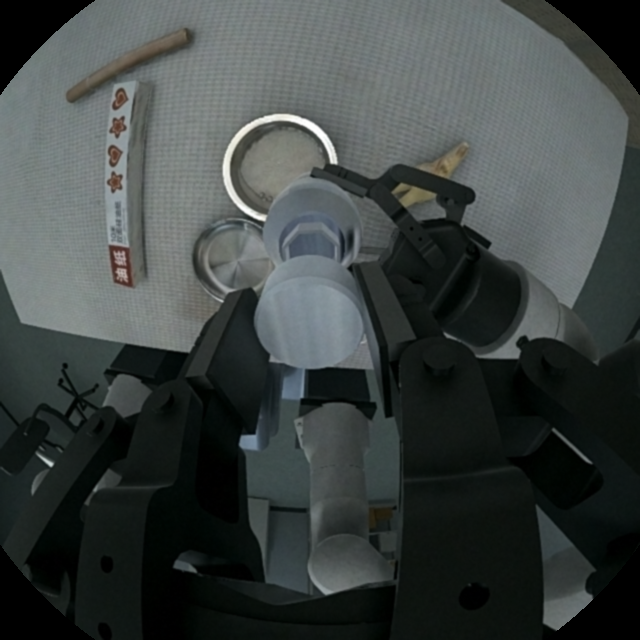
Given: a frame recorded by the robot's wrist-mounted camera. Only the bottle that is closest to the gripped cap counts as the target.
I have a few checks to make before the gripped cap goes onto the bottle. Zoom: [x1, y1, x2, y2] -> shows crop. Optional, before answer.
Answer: [210, 190, 380, 360]
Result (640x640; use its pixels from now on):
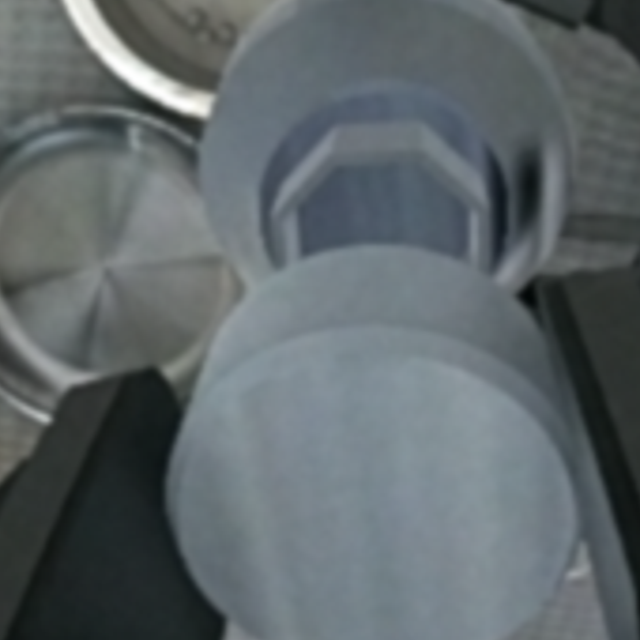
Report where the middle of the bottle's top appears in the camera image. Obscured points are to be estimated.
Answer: (382, 255)
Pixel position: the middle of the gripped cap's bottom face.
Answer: (380, 415)
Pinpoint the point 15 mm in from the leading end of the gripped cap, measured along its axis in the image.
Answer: (375, 518)
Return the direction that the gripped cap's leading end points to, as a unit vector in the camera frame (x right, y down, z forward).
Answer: [0.00, -0.56, 0.83]
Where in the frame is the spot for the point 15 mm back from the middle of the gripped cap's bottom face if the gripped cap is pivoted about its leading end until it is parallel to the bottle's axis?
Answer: (378, 519)
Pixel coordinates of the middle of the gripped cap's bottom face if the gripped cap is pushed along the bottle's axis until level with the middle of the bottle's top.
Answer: (383, 274)
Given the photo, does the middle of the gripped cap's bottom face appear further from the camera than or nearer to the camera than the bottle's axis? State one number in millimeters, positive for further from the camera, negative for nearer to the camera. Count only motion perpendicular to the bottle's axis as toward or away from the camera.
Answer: 2
